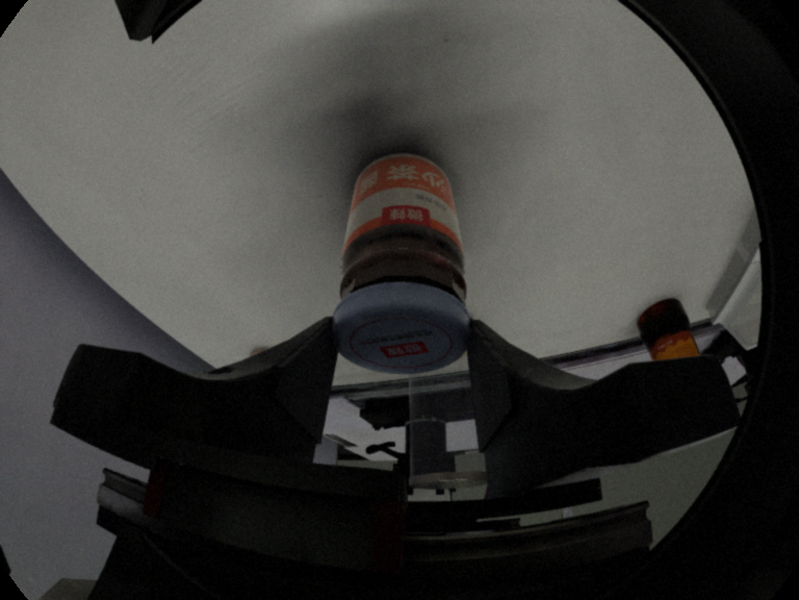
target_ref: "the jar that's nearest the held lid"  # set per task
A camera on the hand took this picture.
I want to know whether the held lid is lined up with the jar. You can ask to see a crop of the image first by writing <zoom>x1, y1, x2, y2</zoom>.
<zoom>260, 190, 510, 440</zoom>
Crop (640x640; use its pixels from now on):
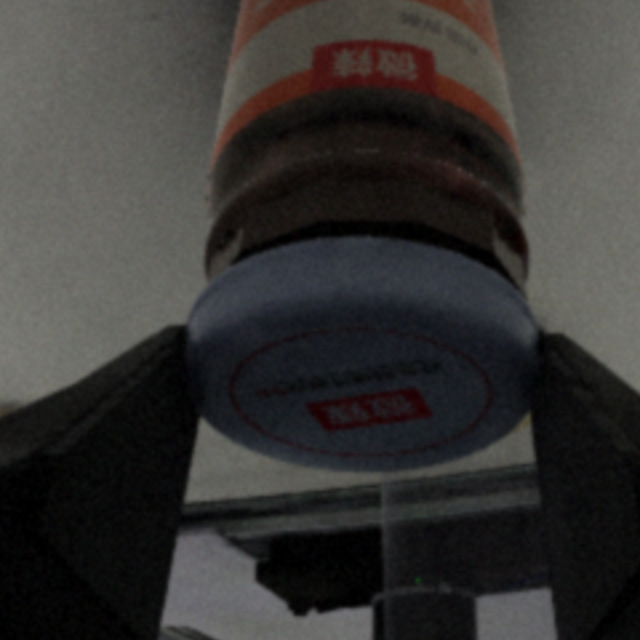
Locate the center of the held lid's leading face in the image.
x=361, y=347
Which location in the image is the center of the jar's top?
x=366, y=324
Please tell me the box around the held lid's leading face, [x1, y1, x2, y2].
[187, 234, 538, 426]
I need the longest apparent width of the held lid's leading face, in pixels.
350 px
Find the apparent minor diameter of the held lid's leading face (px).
192 px
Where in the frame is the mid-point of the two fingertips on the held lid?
x=361, y=323
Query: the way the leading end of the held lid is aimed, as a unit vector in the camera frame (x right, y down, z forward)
[0.02, -0.80, 0.60]
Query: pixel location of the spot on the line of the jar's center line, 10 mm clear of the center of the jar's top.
x=366, y=373
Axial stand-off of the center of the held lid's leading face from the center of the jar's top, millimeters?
1.0 mm
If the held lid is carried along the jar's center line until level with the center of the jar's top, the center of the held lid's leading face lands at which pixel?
x=361, y=342
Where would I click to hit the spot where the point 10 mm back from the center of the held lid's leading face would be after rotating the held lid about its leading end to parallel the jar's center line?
x=361, y=396
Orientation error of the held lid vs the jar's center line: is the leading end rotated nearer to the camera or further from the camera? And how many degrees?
0°
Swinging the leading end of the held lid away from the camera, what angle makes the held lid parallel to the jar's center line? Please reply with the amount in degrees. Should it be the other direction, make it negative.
0
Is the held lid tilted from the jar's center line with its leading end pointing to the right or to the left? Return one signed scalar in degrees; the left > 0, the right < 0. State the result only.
-1
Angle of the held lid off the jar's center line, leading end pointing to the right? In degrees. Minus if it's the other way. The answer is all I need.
+1
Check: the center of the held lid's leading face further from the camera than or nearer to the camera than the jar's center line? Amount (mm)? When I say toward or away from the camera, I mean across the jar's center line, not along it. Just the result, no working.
further, 5.9 mm
